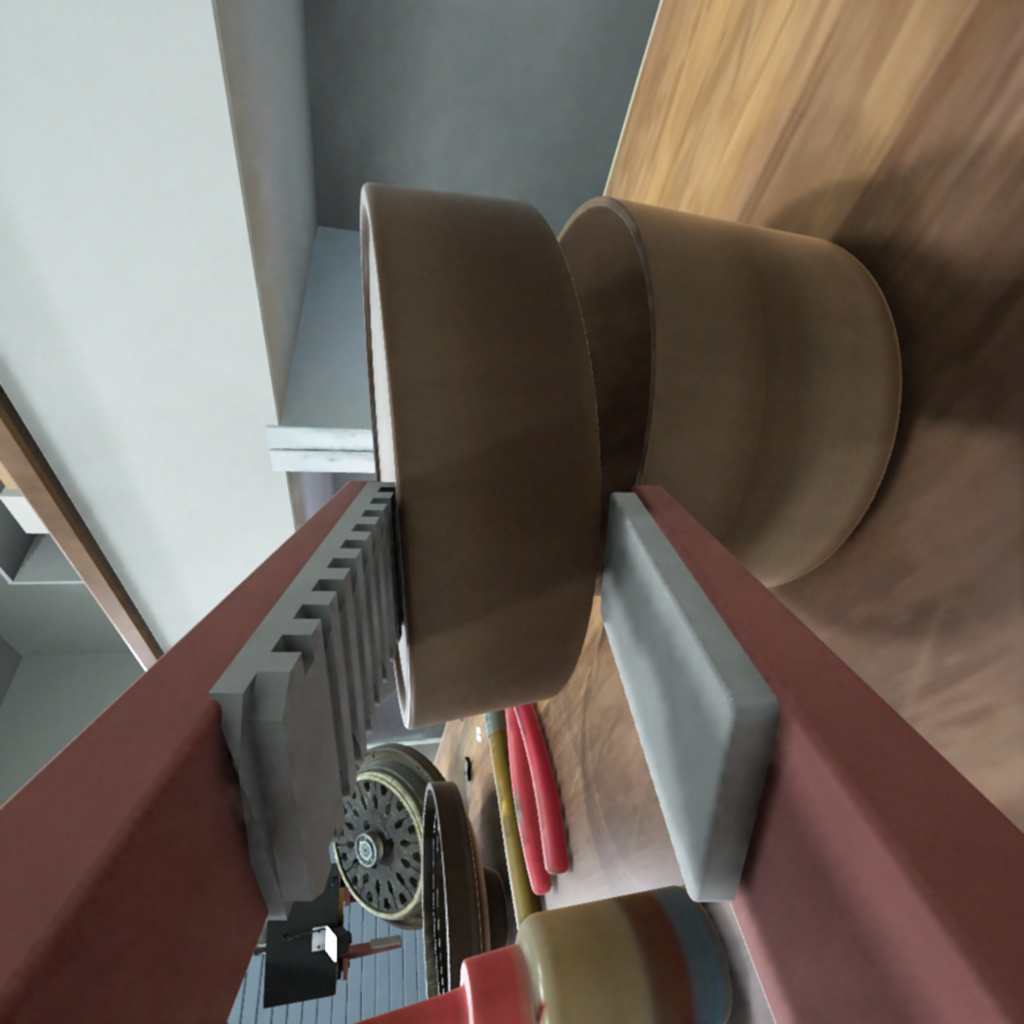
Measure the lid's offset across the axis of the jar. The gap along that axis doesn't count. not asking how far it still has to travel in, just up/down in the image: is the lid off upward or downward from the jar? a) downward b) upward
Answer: a
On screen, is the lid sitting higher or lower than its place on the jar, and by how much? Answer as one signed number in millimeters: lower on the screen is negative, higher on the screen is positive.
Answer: -13 mm
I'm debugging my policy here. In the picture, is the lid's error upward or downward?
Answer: Downward
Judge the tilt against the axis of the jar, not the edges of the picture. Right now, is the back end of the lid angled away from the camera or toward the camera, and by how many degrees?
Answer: Toward the camera, 2 degrees
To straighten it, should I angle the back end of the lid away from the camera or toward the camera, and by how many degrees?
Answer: Away from the camera, 2 degrees
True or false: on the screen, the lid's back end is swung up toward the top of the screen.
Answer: False
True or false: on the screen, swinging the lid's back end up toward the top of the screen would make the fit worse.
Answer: False
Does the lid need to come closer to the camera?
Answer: No.
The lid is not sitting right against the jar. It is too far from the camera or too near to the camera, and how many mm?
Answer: Too near to the camera, by 23 mm.
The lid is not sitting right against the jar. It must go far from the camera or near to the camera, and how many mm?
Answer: Far from the camera, by 23 mm.
